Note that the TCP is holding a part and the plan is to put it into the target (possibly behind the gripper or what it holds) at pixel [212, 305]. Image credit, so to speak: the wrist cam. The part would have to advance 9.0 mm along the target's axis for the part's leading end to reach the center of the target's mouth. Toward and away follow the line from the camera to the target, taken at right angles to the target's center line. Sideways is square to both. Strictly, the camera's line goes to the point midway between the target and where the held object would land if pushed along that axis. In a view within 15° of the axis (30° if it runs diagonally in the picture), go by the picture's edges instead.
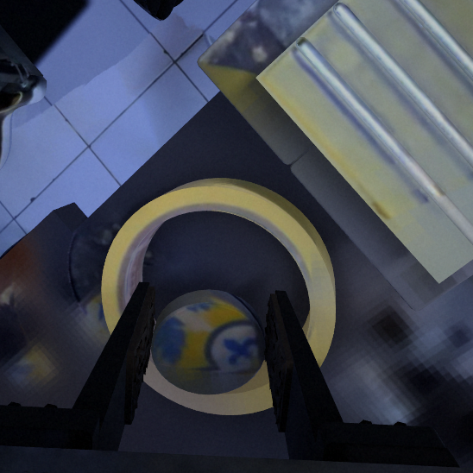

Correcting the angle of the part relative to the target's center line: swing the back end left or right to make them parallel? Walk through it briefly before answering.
Leading end at [209, 333]
10 mm back along its center line: [208, 350]
If it were straight, that would be at [202, 345]
The difference has a component of 7.5 px right
At about 2.63 px/mm, that's 7.5 / 2.63 = 2.9 mm
Its back end leans asin(2.9 / 10) = 17° that way, so its leading end points left
So: Left
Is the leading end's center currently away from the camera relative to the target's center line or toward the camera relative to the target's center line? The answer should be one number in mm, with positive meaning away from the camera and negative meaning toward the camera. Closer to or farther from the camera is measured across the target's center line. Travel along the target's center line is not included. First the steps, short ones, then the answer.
Leading end at [209, 333], target at [212, 305]
Gap along the axis ≈ 9.0 mm
Pushed straight in, it lands at [214, 323]
Its miss has a component of 14.2 px away from the camera
Scale that way ≈ 2.15 px/mm
Offset = 14.2 / 2.15 = 6.6 mm
So: +6.6
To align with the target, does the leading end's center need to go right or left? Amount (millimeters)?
Left, 4.5 mm
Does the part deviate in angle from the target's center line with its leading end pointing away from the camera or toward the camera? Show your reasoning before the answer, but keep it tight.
Leading end at [209, 333]
10 mm back along its center line: [208, 350]
If it were straight, that would be at [202, 345]
The difference has a component of 1.6 px away from the camera
At about 2.32 px/mm, that's 1.6 / 2.32 = 0.7 mm
Its back end leans asin(0.7 / 10) = 4° that way, so its leading end points toward the camera
So: Toward
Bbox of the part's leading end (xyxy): [156, 287, 262, 375]
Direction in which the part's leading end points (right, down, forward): [-0.02, -0.35, 0.94]
